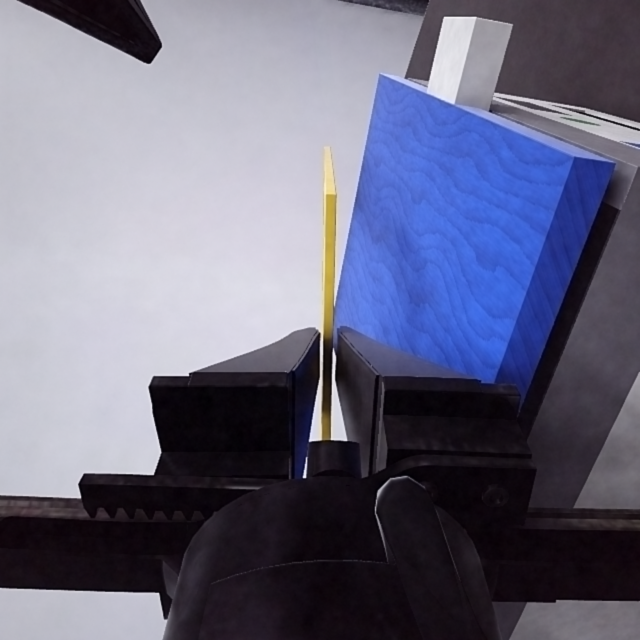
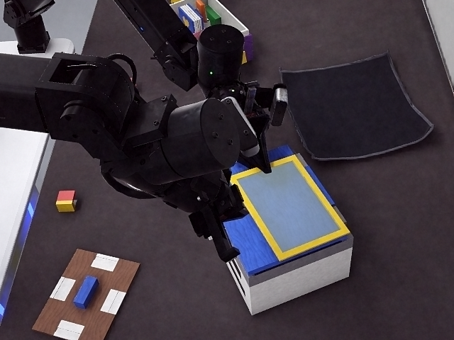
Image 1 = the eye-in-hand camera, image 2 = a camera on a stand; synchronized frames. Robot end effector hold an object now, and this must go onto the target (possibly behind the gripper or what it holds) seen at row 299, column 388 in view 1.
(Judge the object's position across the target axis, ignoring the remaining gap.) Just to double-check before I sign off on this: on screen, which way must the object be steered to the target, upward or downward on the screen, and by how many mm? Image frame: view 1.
Downward, 2 mm
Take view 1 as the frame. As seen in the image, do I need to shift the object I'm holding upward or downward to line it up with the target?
downward
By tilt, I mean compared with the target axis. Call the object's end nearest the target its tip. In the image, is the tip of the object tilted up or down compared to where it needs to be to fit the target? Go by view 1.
up
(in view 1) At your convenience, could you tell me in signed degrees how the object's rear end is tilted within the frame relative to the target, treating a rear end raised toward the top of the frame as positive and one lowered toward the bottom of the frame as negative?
-5°
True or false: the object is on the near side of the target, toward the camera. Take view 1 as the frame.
False
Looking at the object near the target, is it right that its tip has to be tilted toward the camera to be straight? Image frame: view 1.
No
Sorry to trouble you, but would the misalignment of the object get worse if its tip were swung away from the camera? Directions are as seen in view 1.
No
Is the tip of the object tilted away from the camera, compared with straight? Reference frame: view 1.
No
